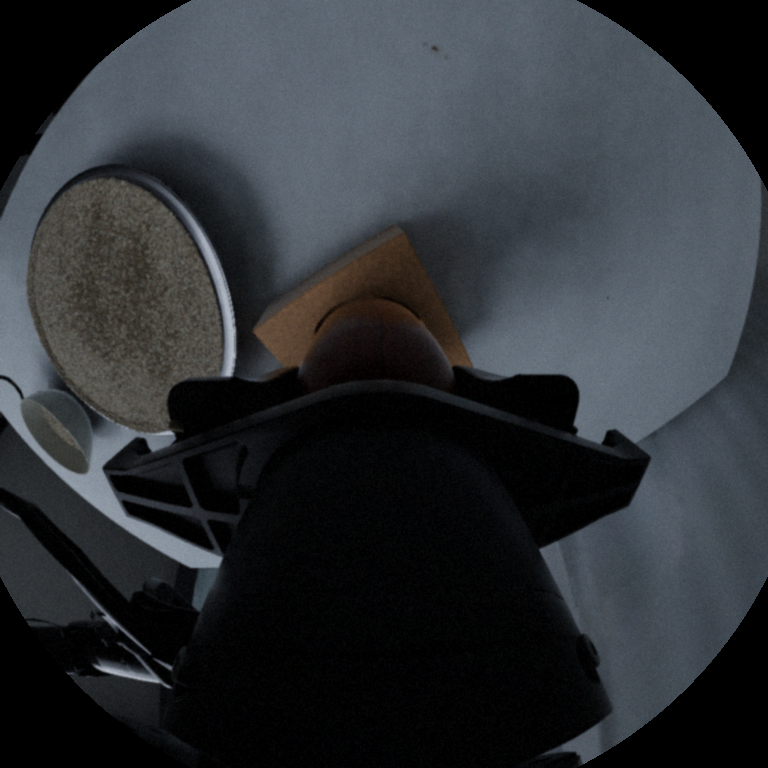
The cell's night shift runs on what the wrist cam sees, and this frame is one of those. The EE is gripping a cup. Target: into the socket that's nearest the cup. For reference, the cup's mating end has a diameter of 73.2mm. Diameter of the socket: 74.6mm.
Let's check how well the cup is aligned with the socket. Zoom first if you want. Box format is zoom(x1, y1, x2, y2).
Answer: zoom(270, 230, 490, 450)
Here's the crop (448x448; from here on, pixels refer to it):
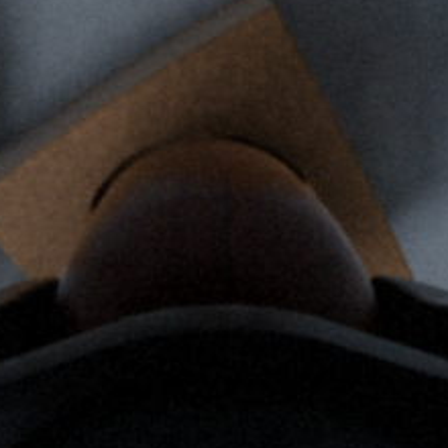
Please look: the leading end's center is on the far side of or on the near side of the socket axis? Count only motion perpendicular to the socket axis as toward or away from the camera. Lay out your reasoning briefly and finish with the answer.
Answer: Leading end at [206, 239], socket at [204, 248]
Gap along the axis ≈ 8.4 mm
Pushed straight in, it lands at [204, 225]
Its miss has a component of 22.9 px to the near side
Scale that way ≈ 2.88 px/mm
Offset = 22.9 / 2.88 = 8.0 mm
=> Near side
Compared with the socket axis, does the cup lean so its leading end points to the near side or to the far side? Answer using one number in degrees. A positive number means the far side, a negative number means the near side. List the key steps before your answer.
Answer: Leading end at [206, 239]
20 mm back along its center line: [209, 281]
If it were straight, that would be at [210, 277]
The difference has a component of 3.8 px to the far side
At about 3.21 px/mm, that's 3.8 / 3.21 = 1.2 mm
Its tail end leans asin(1.2 / 20) = 3° that way, so its leading end points to the near side
=> -3
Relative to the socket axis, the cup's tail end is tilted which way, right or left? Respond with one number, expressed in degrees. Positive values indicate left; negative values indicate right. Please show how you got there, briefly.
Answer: Leading end at [206, 239]
20 mm back along its center line: [209, 281]
If it were straight, that would be at [210, 277]
The difference has a component of 1.0 px left
At about 3.86 px/mm, that's 1.0 / 3.86 = 0.3 mm
Its tail end leans asin(0.3 / 20) = 1° that way, so its leading end points right
=> 1
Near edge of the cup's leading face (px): [194, 137]
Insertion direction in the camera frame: [-0.09, -0.60, 0.80]
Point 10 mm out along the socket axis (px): [206, 266]
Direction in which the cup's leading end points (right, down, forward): [-0.08, -0.64, 0.76]
